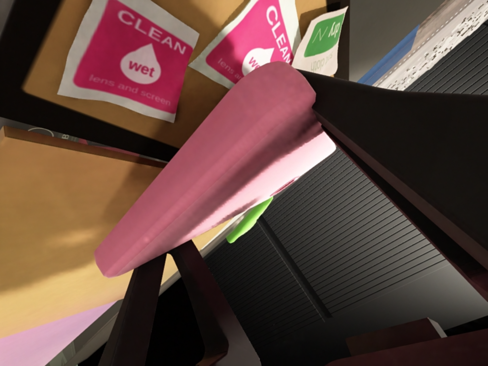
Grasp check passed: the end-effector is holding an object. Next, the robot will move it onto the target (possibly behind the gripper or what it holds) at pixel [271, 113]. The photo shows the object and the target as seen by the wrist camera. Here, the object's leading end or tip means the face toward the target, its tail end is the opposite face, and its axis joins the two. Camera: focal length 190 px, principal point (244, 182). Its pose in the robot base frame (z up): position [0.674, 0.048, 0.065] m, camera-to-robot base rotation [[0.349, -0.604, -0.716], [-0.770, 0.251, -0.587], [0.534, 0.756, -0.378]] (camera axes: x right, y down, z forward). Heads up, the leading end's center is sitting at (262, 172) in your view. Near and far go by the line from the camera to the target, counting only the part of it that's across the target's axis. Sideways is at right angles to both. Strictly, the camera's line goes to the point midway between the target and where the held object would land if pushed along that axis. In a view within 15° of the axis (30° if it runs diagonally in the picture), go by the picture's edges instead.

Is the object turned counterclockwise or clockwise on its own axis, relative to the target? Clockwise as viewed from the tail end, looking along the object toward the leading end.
Counterclockwise
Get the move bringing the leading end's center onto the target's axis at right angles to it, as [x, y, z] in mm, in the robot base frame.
[26.6, -7.9, 0.0]
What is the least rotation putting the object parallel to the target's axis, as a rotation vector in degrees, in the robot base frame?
[-6, 9, 0]
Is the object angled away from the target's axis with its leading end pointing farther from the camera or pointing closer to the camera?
Closer
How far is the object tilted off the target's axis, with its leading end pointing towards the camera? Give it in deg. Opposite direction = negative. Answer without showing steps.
10
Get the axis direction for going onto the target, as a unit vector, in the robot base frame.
[0.00, 0.00, -1.00]
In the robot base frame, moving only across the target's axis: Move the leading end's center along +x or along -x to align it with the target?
+x
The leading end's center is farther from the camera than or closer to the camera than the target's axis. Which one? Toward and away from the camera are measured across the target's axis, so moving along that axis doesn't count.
Farther
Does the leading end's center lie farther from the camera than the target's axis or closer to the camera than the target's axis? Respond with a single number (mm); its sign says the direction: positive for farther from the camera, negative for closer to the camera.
10
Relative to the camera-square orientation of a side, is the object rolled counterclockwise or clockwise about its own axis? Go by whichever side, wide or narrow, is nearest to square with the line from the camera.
Counterclockwise
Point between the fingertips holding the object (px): (213, 168)
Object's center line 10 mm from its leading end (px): (271, 186)
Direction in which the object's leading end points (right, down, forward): [-0.56, -0.81, 0.20]
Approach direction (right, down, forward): [-0.53, -0.76, 0.38]
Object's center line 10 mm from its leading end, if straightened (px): (271, 185)
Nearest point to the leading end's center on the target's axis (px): (294, 137)
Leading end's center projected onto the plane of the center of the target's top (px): (244, 150)
